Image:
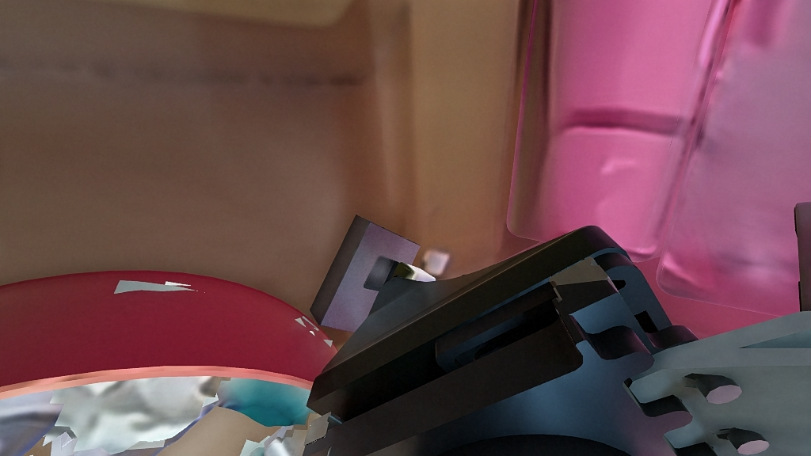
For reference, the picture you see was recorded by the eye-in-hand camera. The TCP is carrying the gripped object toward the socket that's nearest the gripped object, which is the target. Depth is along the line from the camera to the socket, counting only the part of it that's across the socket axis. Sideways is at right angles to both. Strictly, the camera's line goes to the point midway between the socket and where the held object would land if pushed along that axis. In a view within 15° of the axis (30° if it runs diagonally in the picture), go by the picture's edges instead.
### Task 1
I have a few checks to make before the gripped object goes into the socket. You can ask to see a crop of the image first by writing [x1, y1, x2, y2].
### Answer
[340, 230, 450, 340]
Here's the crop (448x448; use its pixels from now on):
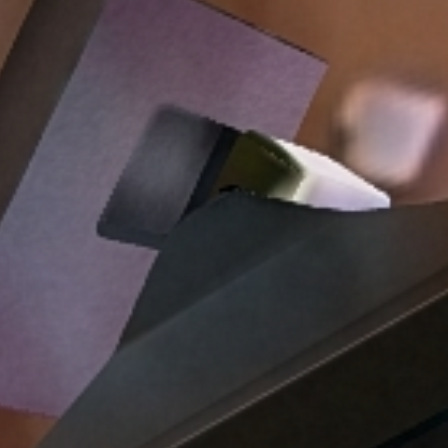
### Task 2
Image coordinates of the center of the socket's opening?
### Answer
(175, 184)
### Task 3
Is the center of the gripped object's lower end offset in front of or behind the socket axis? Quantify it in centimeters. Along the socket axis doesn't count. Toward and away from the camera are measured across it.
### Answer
0.05 cm behind
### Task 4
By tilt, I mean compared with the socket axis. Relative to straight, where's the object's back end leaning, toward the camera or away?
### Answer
It's leaning away from the camera.
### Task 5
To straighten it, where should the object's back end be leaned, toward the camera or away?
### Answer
It should be leaned toward the camera.
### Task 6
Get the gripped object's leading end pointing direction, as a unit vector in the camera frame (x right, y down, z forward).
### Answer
[-0.57, -0.27, 0.78]
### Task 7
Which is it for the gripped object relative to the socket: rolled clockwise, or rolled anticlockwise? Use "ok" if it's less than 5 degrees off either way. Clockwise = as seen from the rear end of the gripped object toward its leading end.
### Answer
ok
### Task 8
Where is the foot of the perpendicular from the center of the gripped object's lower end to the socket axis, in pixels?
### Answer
(238, 232)
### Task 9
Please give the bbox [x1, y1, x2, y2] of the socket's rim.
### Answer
[92, 96, 254, 266]
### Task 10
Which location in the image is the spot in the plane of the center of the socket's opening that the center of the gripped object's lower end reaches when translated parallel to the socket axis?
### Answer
(192, 165)
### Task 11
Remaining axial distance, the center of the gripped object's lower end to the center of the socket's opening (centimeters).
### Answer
1.96 cm
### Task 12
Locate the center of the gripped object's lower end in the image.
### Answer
(256, 211)
